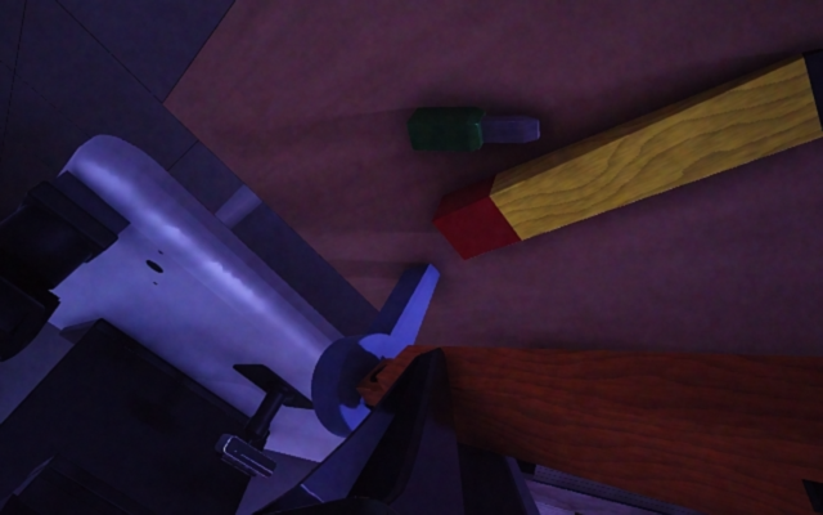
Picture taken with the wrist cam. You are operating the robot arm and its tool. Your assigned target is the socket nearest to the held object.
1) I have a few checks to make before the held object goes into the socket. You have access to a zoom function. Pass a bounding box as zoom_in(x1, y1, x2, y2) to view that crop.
zoom_in(260, 265, 510, 515)
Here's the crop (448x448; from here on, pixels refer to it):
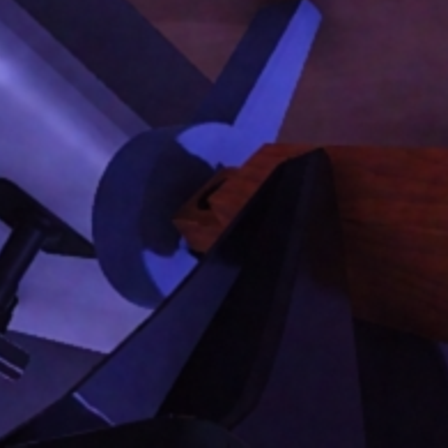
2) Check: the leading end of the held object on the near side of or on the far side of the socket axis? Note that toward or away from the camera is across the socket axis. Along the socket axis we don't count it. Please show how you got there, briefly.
Leading end at (204, 206), socket at (217, 216)
Gap along the axis ≈ 1.9 mm
Pushed straight in, it lands at (199, 206)
Its miss has a component of 17.5 px to the near side
Scale that way ≈ 2.98 px/mm
Offset = 17.5 / 2.98 = 5.9 mm
=> Near side
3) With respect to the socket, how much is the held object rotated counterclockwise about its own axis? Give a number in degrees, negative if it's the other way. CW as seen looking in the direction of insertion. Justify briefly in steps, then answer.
Across its leading end, its midline runs from (177, 232) to (229, 181)
Matched to the socket, that would run from (185, 240) to (222, 173)
So it's rolled about 18° clockwise
=> -18
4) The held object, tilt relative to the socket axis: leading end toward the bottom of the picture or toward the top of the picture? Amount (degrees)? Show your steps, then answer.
Leading end at (204, 206)
50 mm back along its center line: (333, 226)
If it were straight, that would be at (354, 206)
The difference has a component of 19.7 px toward the bottom of the picture
At about 5.07 px/mm, that's 19.7 / 5.07 = 3.9 mm
Its back end leans asin(3.9 / 50) = 4° that way, so its leading end points toward the top of the picture
=> Up, 4°
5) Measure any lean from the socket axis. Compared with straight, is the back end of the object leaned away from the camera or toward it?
Toward the camera
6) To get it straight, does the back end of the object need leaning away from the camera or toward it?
Away from the camera
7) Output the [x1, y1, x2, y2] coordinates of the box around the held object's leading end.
[168, 167, 238, 246]
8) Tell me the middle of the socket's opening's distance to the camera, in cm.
20.8 cm
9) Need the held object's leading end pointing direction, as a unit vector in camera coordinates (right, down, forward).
[-0.59, 0.15, 0.79]
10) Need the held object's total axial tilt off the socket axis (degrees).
8°
